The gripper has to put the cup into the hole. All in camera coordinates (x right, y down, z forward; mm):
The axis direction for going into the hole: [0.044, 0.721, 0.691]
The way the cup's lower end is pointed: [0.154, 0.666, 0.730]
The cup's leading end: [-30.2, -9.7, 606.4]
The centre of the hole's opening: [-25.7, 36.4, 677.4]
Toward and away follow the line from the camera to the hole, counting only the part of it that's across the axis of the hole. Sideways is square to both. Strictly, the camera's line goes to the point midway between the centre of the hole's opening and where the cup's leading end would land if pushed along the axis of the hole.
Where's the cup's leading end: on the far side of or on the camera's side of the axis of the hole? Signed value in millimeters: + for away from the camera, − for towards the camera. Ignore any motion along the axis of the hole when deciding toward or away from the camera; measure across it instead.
-19
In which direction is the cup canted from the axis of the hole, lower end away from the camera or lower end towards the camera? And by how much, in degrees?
Away, 3.1°
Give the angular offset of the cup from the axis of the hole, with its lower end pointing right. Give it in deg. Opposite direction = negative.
6.7
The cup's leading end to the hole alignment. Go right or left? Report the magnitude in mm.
Right, 3 mm
